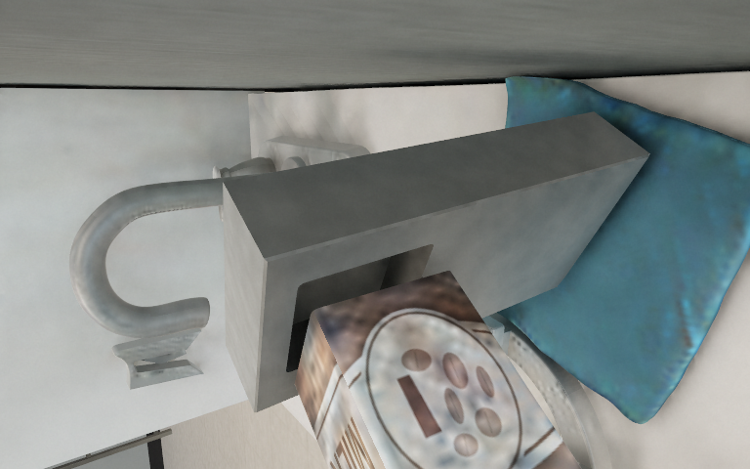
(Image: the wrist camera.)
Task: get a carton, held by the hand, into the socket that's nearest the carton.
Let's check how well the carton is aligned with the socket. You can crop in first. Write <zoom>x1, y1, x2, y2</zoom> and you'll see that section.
<zoom>210, 149, 530, 469</zoom>
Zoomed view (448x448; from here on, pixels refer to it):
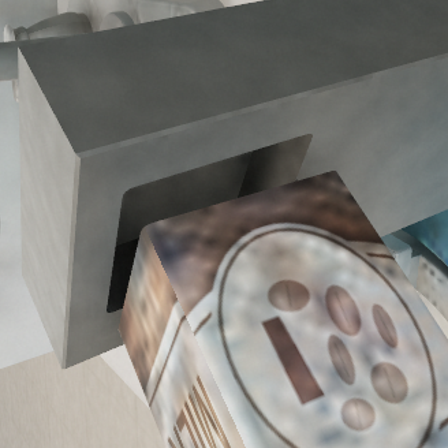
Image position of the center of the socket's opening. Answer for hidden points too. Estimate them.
(207,226)
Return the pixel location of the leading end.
(223,253)
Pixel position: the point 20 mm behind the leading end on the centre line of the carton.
(274,351)
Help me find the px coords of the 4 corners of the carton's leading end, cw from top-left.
(142,225), (339,168), (282,274), (117,332)
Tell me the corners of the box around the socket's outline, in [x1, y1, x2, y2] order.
[105, 131, 314, 314]
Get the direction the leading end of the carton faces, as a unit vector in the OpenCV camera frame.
[-0.43, -0.73, 0.52]
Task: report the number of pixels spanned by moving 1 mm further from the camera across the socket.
2.4
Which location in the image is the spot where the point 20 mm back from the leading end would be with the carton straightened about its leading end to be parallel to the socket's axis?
(281,345)
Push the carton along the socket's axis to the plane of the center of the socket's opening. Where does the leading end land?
(206,227)
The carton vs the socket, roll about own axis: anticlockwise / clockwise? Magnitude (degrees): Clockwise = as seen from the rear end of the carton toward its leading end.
1 degree anticlockwise
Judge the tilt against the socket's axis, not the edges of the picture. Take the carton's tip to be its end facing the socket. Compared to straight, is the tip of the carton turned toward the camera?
Yes
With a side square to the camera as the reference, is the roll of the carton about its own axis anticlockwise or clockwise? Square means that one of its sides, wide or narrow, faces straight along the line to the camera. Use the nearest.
clockwise
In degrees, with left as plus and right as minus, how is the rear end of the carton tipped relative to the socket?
+4°
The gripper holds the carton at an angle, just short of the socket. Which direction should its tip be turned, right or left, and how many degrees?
Left, 4 degrees
